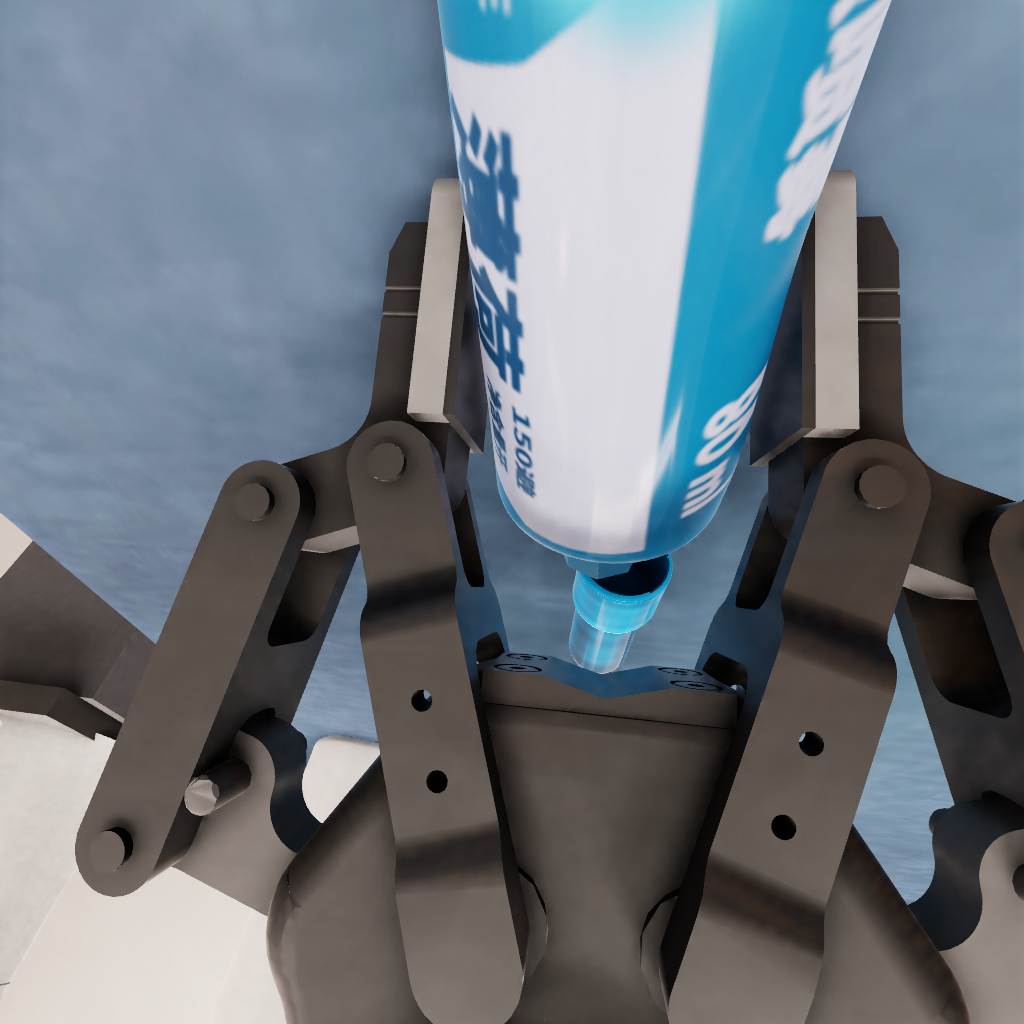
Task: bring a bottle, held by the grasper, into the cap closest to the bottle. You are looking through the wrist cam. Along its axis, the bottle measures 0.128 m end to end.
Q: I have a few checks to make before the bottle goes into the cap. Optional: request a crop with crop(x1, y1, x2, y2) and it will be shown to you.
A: crop(440, 410, 760, 730)
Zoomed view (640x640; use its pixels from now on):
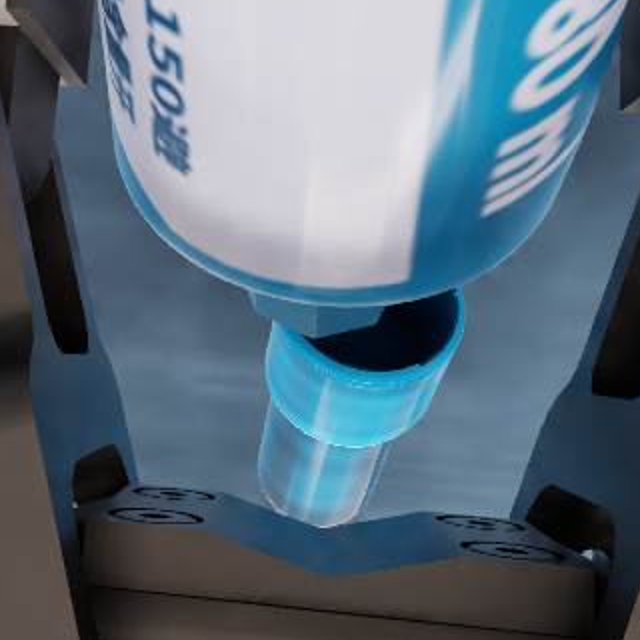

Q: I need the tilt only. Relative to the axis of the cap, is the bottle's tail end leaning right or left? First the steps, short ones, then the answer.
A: Leading end at (318, 271)
30 mm back along its center line: (336, 86)
If it were straight, that would be at (361, 87)
The difference has a component of 24.8 px left
At about 10.47 px/mm, that's 24.8 / 10.47 = 2.4 mm
Its tail end leans asin(2.4 / 30) = 5° that way, so its leading end points right
Final answer: Left
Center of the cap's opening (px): (370, 297)
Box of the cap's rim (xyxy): [286, 232, 455, 369]
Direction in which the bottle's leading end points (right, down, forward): [0.06, 0.64, 0.76]
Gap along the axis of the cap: 4.8 mm
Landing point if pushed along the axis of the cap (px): (313, 294)
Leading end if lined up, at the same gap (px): (377, 274)
